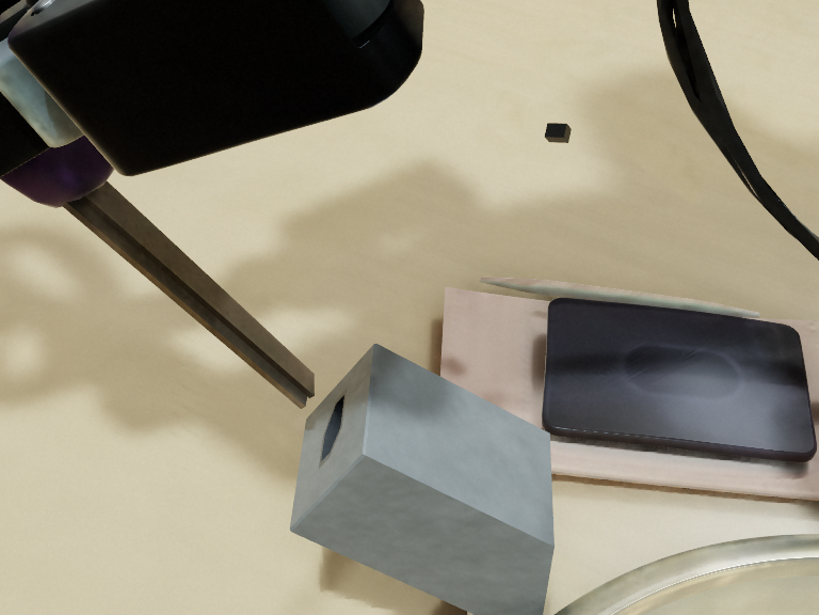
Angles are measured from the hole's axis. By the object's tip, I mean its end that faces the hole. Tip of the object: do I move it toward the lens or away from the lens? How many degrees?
Toward the lens, 11°
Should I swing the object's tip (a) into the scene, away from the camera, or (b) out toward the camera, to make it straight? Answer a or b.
b
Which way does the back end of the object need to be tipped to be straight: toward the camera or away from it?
The back end needs to be tipped away from the camera.
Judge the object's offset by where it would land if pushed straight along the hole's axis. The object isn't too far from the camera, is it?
Yes, it is.
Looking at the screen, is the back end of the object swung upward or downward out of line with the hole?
upward
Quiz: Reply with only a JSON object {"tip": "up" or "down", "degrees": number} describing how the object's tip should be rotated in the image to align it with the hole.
{"tip": "up", "degrees": 13}
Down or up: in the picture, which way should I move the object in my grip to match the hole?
down
